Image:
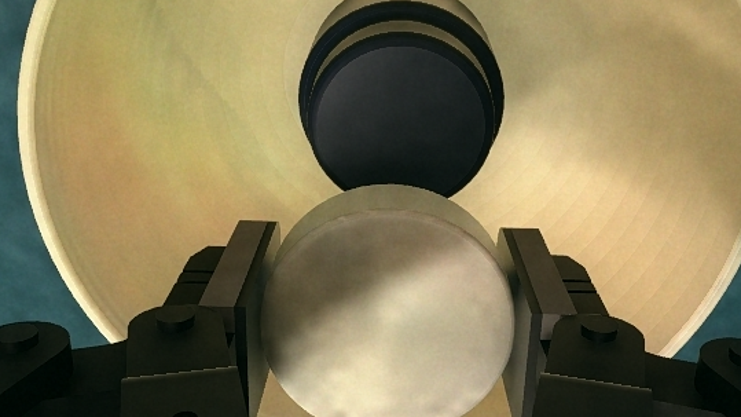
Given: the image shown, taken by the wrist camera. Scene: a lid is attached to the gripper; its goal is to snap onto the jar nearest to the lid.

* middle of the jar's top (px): [401, 128]
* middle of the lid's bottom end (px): [388, 295]
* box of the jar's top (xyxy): [306, 37, 493, 211]
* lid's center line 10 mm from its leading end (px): [388, 323]
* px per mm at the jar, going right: 5.5
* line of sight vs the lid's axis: 26°
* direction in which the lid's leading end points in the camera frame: [-0.03, -0.37, 0.93]
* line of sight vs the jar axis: 21°
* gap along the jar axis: 2.34 cm
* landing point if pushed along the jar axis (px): [390, 231]
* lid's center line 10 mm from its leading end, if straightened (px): [387, 329]
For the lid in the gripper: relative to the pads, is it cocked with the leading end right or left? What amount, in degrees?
0°
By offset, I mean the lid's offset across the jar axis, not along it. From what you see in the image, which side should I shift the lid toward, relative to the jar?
The right
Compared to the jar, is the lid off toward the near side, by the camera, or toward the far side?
Toward the far side, 20.9 mm.
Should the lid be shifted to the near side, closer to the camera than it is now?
Yes
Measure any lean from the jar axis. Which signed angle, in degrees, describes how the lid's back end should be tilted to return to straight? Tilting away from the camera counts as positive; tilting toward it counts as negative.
+6°
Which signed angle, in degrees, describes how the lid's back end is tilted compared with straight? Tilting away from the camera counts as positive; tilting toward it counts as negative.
-6°
